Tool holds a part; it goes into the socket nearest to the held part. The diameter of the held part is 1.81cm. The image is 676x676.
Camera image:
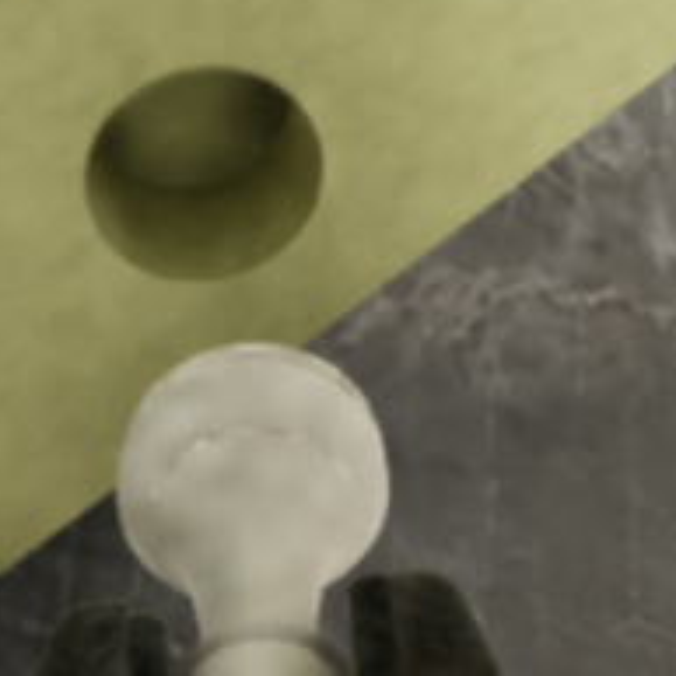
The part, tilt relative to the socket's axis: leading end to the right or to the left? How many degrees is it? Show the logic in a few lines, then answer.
Leading end at (251, 448)
10 mm back along its center line: (255, 553)
If it were straight, that would be at (270, 551)
The difference has a component of 15.1 px to the left
At about 15.89 px/mm, that's 15.1 / 15.89 = 1.0 mm
Its tail end leans asin(1.0 / 10) = 6° that way, so its leading end points to the right
Answer: Right, 6°
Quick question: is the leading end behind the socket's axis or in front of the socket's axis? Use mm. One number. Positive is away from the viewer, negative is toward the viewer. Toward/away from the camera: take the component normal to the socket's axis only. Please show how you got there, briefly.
Leading end at (251, 448), socket at (205, 176)
Gap along the axis ≈ 34.0 mm
Pushed straight in, it lands at (206, 196)
Its miss has a component of 20.1 px away from the viewer
Scale that way ≈ 10.03 px/mm
Offset = 20.1 / 10.03 = 2.0 mm
Answer: 2.0
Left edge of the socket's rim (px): (86, 201)
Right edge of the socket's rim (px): (322, 152)
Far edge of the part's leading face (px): (271, 553)
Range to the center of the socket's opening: 15.0 cm
